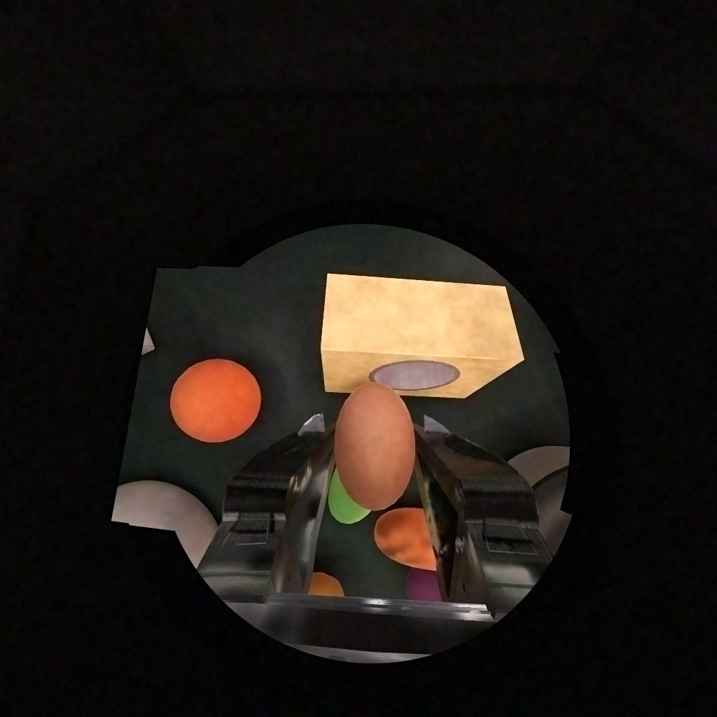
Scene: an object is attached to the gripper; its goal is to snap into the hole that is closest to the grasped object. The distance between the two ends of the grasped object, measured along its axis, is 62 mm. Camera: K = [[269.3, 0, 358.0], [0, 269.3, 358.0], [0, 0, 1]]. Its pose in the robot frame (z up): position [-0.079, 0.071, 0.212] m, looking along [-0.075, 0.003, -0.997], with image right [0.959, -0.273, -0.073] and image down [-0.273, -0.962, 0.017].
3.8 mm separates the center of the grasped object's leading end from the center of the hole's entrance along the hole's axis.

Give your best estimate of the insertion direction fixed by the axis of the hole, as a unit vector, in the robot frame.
[0.24, 0.87, -0.44]
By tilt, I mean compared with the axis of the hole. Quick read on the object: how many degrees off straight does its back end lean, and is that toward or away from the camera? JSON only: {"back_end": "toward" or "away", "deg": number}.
{"back_end": "toward", "deg": 6}
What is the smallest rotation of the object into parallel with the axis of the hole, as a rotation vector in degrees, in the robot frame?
[6, -2, 0]
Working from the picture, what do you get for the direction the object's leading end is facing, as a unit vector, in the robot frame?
[0.22, 0.82, -0.53]
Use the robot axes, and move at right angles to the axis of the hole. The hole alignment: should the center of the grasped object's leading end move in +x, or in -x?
+x
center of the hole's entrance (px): (413, 377)
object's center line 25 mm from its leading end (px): (374, 428)
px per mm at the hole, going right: 1.8
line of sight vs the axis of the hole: 69 degrees
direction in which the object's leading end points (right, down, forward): [0.03, -0.86, 0.52]
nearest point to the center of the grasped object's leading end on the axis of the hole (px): (413, 383)
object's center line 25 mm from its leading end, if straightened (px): (374, 429)
